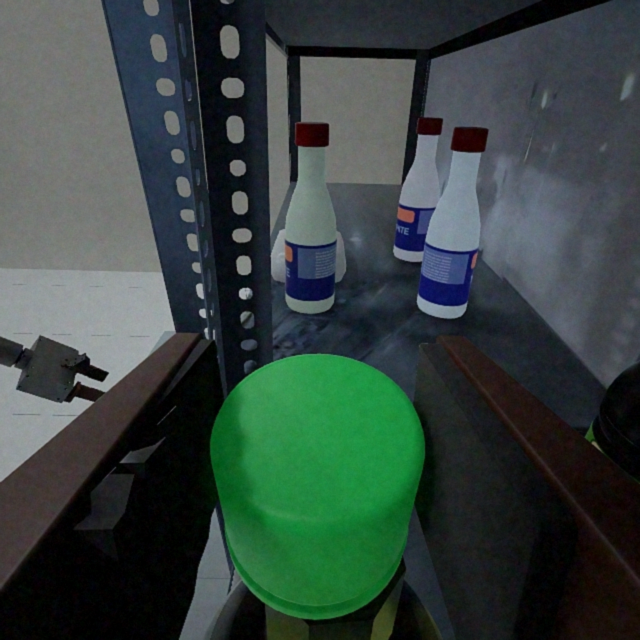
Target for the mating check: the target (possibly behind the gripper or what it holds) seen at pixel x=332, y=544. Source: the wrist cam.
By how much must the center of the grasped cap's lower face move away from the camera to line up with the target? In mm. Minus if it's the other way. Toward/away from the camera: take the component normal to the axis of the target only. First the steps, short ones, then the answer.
Bottom at (316, 514), target at (332, 544)
Gap along the axis ≈ 4.1 mm
Pushed straight on, it lands at (316, 529)
Its miss has a component of 13.9 px away from the camera
Scale that way ≈ 5.5 px/mm
Offset = 13.9 / 5.5 = 2.5 mm
Answer: -2.5
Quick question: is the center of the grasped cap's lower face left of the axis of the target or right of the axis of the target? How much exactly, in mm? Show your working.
Bottom at (316, 514), target at (332, 544)
Gap along the axis ≈ 4.1 mm
Pushed straight on, it lands at (316, 529)
Its miss has a component of 16.7 px left
Scale that way ≈ 5.77 px/mm
Offset = 16.7 / 5.77 = 2.9 mm
Answer: 2.9 mm left
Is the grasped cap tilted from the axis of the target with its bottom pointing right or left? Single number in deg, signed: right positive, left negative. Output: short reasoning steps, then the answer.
Bottom at (316, 514)
20 mm back along its center line: (317, 444)
If it were straight, that would be at (319, 427)
The difference has a component of 0.5 px left
At about 6.94 px/mm, that's 0.5 / 6.94 = 0.1 mm
Its rear end leans asin(0.1 / 20) = 0° that way
Answer: 0
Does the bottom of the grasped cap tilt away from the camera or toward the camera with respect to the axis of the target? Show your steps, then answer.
Bottom at (316, 514)
20 mm back along its center line: (317, 444)
If it were straight, that would be at (319, 427)
The difference has a component of 15.9 px toward the camera
At about 5.11 px/mm, that's 15.9 / 5.11 = 3.1 mm
Its rear end leans asin(3.1 / 20) = 9° that way, so its bottom points away from the camera
Answer: Away
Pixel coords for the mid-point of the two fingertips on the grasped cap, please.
(319, 412)
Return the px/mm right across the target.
5.9
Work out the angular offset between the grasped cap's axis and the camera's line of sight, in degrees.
26
